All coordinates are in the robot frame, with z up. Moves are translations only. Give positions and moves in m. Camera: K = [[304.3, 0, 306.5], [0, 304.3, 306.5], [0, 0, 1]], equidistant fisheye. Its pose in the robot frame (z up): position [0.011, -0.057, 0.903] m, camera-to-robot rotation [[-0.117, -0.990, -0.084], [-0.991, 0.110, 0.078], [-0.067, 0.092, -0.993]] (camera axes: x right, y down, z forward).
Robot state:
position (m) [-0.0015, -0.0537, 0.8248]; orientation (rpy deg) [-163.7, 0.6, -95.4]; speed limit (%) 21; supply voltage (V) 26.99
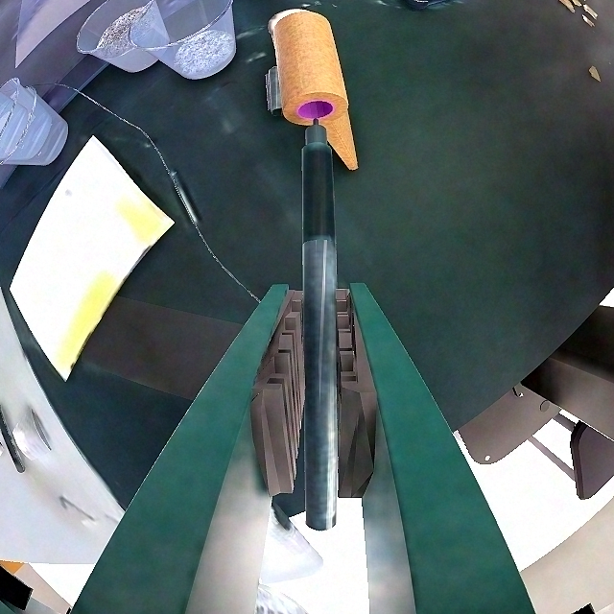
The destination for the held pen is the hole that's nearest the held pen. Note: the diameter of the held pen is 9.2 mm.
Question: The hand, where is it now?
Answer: [-0.0015, -0.0537, 0.8248]

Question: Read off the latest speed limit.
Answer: 21%
